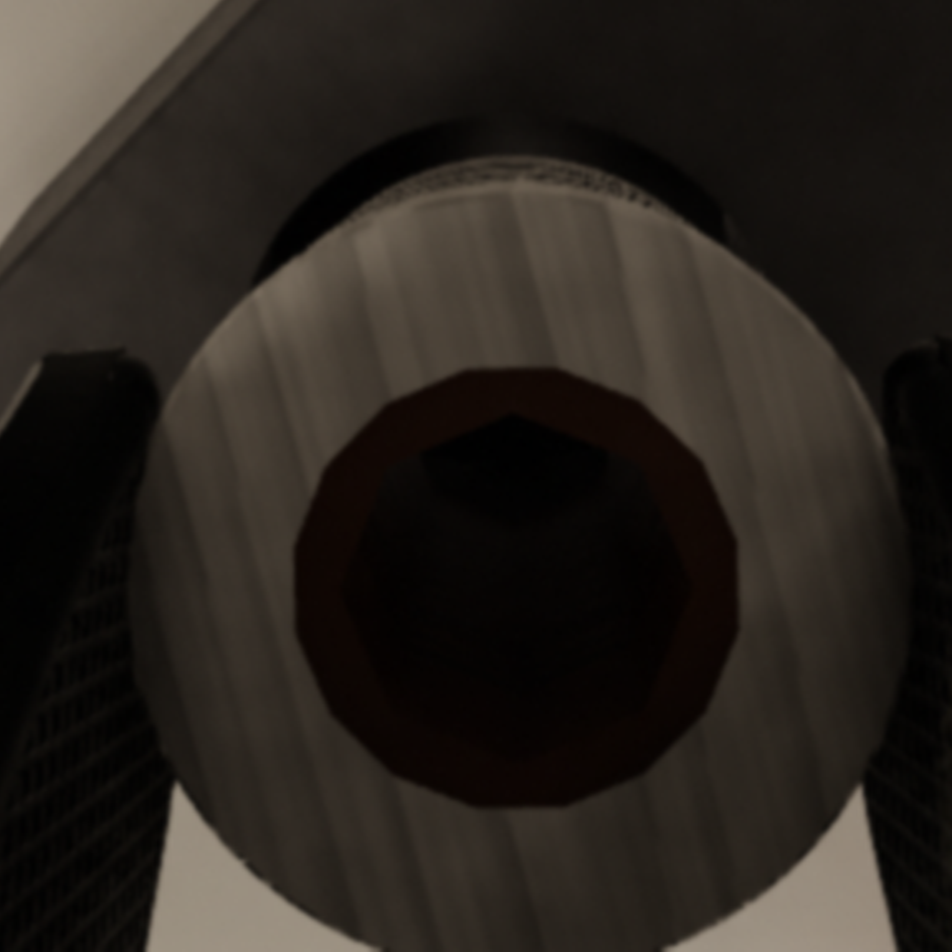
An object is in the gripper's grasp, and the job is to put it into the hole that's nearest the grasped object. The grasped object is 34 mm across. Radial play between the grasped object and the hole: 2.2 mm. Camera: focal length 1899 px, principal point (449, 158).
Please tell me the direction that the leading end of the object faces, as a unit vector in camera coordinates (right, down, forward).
[0.03, -0.03, 1.00]
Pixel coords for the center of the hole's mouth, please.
(507, 378)
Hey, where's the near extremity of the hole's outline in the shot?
(487, 114)
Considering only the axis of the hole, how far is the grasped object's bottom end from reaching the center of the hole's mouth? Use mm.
6.7 mm
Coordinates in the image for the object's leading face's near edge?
(495, 156)
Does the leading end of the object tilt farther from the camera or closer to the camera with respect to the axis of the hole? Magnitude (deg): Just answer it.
farther, 14°
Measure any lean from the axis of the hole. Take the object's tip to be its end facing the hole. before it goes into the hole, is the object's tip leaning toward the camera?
no
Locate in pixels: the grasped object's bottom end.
(513, 409)
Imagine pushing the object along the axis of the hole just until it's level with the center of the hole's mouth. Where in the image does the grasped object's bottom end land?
(510, 372)
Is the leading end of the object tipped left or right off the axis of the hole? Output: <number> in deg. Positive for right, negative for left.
1
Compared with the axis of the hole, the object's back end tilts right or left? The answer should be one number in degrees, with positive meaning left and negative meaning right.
1
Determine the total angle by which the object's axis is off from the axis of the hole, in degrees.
14°
